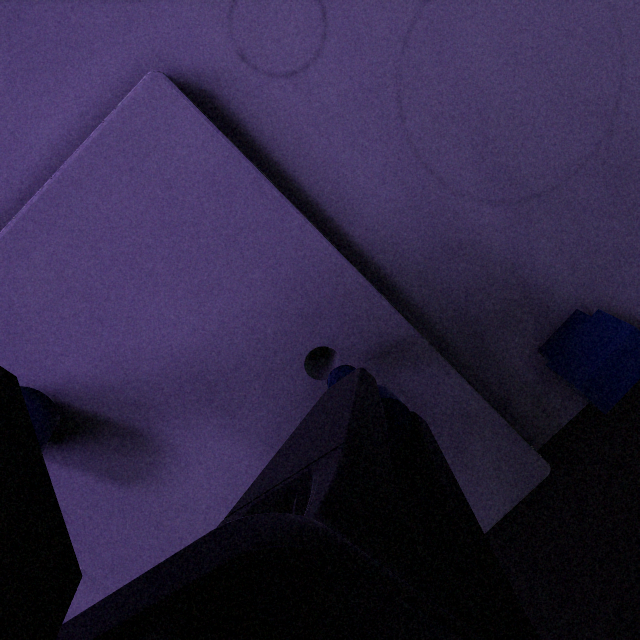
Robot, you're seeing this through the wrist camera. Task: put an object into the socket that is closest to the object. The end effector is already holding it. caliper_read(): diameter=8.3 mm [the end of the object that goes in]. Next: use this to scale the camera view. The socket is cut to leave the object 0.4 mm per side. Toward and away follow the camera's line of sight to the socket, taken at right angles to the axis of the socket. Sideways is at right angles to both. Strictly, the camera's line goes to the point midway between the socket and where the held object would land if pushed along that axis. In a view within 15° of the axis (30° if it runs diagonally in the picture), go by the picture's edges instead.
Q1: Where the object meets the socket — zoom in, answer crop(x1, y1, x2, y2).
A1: crop(290, 320, 390, 420)
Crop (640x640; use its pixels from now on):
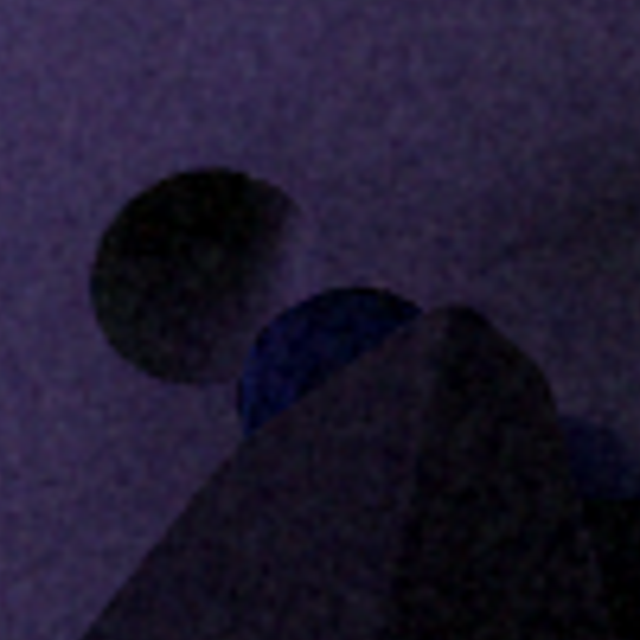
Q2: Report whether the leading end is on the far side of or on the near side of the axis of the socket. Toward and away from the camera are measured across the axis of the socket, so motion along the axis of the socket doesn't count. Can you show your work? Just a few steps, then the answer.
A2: Leading end at (340, 384), socket at (208, 279)
Gap along the axis ≈ 10.4 mm
Pushed straight in, it lands at (284, 282)
Its miss has a component of 37.7 px to the far side
Scale that way ≈ 23.15 px/mm
Offset = 37.7 / 23.15 = 1.6 mm
Answer: Far side
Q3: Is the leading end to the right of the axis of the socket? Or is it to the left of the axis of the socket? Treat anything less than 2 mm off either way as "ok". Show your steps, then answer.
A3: Leading end at (340, 384), socket at (208, 279)
Gap along the axis ≈ 10.4 mm
Pushed straight in, it lands at (284, 282)
Its miss has a component of 66.8 px right
Scale that way ≈ 25.33 px/mm
Offset = 66.8 / 25.33 = 2.6 mm
Answer: Right
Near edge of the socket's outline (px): (158, 185)
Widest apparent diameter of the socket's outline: 226 px
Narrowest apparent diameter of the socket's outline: 209 px
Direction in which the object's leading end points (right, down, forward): [-0.24, -0.23, 0.94]
